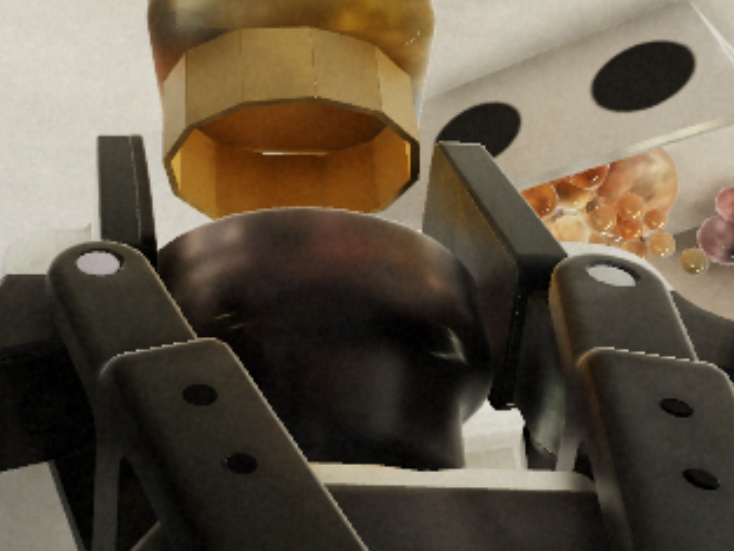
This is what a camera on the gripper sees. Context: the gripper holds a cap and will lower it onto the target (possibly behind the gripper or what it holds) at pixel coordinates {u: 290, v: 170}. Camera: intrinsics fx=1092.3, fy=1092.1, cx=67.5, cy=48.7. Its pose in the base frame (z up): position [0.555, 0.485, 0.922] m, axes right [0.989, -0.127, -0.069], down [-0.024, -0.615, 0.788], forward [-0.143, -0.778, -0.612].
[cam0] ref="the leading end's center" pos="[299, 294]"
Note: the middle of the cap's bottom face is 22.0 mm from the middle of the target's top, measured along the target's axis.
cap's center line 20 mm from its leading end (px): [309, 431]
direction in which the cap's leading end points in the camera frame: [0.09, -0.70, 0.71]
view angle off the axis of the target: 58.3°
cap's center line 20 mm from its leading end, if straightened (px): [309, 440]
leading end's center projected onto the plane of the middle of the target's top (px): [290, 159]
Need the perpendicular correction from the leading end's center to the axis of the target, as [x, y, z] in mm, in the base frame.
[0.1, -3.0, 0.0]
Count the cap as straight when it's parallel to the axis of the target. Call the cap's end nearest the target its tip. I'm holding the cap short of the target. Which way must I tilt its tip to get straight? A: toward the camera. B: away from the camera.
A
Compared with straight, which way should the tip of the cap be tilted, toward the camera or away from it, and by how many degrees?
Toward the camera, 7.9°
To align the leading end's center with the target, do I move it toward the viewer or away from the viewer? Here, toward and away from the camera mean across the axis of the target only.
away
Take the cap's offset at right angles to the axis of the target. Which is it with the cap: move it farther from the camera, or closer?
Move it farther from the camera, 3.0 mm.
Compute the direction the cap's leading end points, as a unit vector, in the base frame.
[0.00, -0.14, -0.99]
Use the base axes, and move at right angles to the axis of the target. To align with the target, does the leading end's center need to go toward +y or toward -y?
-y
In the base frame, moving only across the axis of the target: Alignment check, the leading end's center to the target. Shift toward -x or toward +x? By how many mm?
+x, 0.1 mm
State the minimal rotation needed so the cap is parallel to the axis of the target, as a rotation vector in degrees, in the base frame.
[8, 0, 0]
